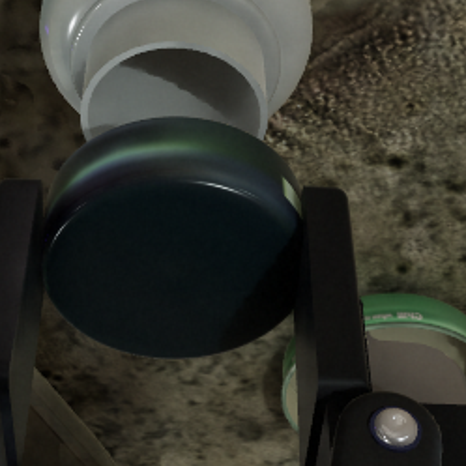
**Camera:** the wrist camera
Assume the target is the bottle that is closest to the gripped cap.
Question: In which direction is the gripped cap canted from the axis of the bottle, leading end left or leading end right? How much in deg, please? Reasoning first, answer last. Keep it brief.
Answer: Leading end at (175, 214)
10 mm back along its center line: (175, 261)
If it were straight, that would be at (174, 260)
The difference has a component of 1.2 px right
At about 6.68 px/mm, that's 1.2 / 6.68 = 0.2 mm
Its rear end leans asin(0.2 / 10) = 1° that way, so its leading end points left
=> left, 1°
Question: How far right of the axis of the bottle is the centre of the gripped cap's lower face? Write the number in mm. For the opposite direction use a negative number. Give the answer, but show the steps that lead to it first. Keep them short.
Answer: Leading end at (175, 214), bottle at (174, 119)
Gap along the axis ≈ 19.4 mm
Pushed straight on, it lands at (176, 136)
Its miss has a component of 3.2 px right
Scale that way ≈ 5.9 px/mm
Offset = 3.2 / 5.9 = 0.5 mm
=> 0.5
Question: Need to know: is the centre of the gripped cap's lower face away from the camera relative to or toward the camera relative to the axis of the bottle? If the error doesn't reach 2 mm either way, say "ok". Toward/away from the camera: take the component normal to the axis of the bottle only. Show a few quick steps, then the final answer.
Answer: Leading end at (175, 214), bottle at (174, 119)
Gap along the axis ≈ 19.4 mm
Pushed straight on, it lands at (176, 136)
Its miss has a component of 16.7 px away from the camera
Scale that way ≈ 4.6 px/mm
Offset = 16.7 / 4.6 = 3.6 mm
=> away
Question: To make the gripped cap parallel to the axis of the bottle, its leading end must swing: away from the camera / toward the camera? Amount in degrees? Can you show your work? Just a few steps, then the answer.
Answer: Leading end at (175, 214)
10 mm back along its center line: (175, 261)
If it were straight, that would be at (174, 260)
The difference has a component of 0.5 px away from the camera
At about 4.69 px/mm, that's 0.5 / 4.69 = 0.1 mm
Its rear end leans asin(0.1 / 10) = 1° that way, so its leading end points toward the camera
=> away, 1°
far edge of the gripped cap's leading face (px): (173, 300)
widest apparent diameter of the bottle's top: 188 px
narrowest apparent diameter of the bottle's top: 147 px
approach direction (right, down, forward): [0.00, -0.64, 0.77]
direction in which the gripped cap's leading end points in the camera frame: [-0.01, -0.64, 0.76]
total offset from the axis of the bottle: 3.7 mm
